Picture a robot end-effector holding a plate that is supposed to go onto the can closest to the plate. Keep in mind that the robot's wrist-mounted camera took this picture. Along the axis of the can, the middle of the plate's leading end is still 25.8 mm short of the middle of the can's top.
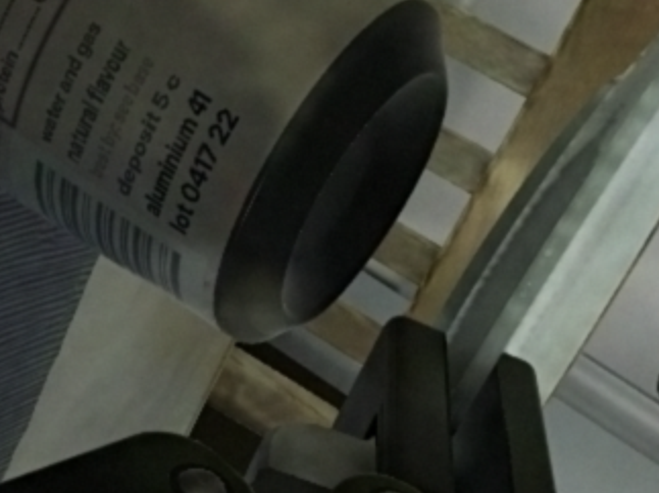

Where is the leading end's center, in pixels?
(505, 274)

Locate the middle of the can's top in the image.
(361, 206)

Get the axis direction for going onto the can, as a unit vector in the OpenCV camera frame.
[-0.82, -0.54, 0.21]

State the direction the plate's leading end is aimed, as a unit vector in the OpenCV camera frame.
[-0.82, -0.53, 0.20]

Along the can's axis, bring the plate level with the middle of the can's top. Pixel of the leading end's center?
(382, 196)

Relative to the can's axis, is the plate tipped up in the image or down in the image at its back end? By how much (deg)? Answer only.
1 deg up

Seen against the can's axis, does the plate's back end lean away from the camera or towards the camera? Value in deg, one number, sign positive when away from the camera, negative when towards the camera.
0

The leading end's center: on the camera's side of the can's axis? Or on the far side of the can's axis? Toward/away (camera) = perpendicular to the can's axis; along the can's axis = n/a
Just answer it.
far side

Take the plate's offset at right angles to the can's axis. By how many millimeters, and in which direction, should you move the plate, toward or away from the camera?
8 mm toward the camera

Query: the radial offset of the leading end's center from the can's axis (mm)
9
